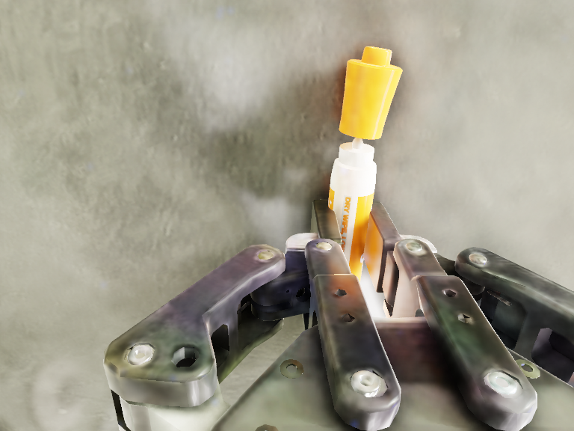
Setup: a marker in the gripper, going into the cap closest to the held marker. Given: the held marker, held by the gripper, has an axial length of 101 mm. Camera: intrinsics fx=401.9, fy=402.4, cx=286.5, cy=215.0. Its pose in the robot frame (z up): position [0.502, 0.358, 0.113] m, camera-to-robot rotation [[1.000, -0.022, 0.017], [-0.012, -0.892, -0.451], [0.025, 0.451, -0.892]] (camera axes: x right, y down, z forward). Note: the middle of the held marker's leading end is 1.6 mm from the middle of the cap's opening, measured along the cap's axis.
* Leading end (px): (358, 137)
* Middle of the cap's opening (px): (359, 132)
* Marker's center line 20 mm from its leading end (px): (351, 187)
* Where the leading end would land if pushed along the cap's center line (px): (359, 133)

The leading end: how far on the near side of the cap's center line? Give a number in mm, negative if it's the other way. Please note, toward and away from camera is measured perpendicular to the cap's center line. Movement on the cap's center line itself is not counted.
0.4

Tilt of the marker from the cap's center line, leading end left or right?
Left

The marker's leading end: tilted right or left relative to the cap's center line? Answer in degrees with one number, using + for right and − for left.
-5

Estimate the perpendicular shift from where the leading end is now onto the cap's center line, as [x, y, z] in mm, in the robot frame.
[0.3, 0.0, -0.3]

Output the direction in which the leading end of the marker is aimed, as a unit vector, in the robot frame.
[0.05, 1.00, 0.02]

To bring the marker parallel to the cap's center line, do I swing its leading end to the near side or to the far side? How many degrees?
2° to the far side

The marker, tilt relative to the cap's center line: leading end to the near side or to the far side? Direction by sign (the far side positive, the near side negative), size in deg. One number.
-2
